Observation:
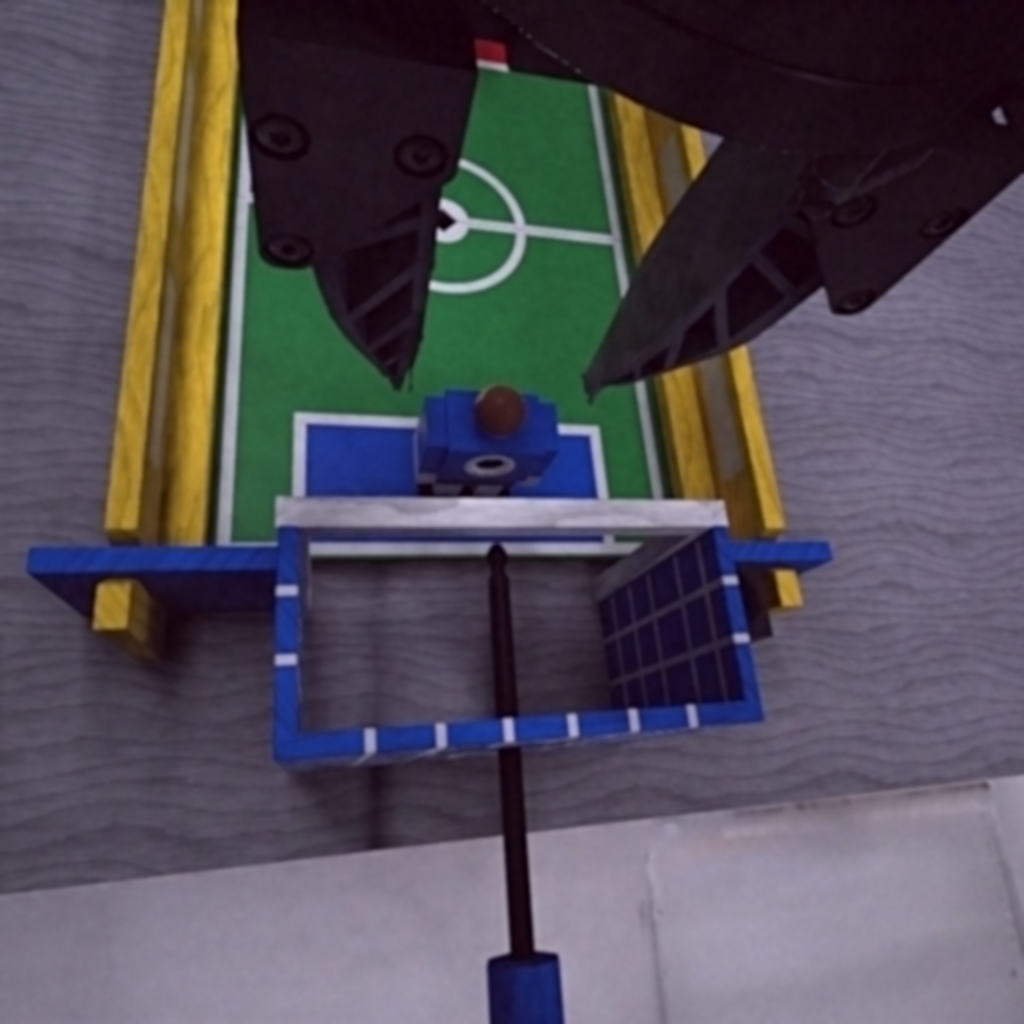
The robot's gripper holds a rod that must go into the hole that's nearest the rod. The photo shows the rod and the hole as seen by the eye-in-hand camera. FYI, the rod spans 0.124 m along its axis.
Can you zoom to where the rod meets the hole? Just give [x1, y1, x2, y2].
[300, 380, 600, 680]
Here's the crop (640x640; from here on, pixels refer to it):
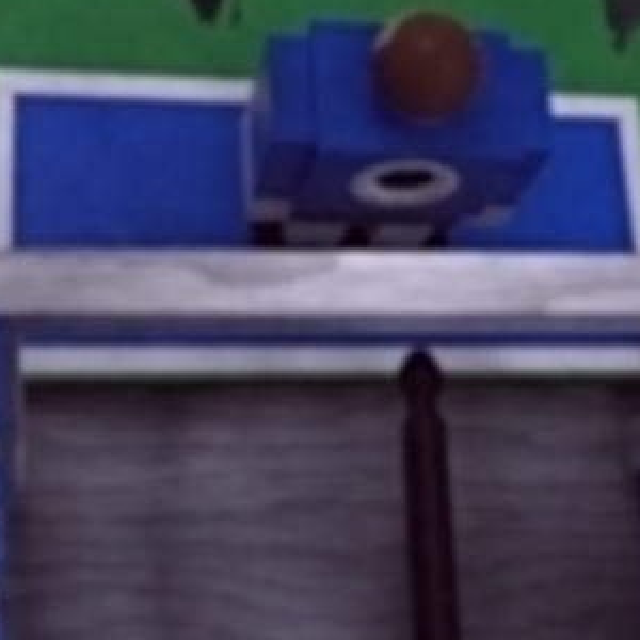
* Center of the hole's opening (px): (404, 184)
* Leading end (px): (418, 351)
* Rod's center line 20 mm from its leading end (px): (430, 532)
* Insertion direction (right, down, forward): [-0.08, -0.94, 0.33]
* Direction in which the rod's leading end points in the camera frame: [-0.07, -0.93, 0.35]
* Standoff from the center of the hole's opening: 19.2 mm
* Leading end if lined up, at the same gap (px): (417, 347)
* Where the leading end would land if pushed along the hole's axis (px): (405, 189)
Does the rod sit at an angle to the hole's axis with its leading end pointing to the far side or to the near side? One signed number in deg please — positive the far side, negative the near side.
1
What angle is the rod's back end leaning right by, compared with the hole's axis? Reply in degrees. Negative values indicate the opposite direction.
-1
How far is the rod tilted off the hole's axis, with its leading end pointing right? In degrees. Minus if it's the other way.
1
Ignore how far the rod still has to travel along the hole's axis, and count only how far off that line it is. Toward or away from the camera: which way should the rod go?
Toward the camera
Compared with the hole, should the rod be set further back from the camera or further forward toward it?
Further forward
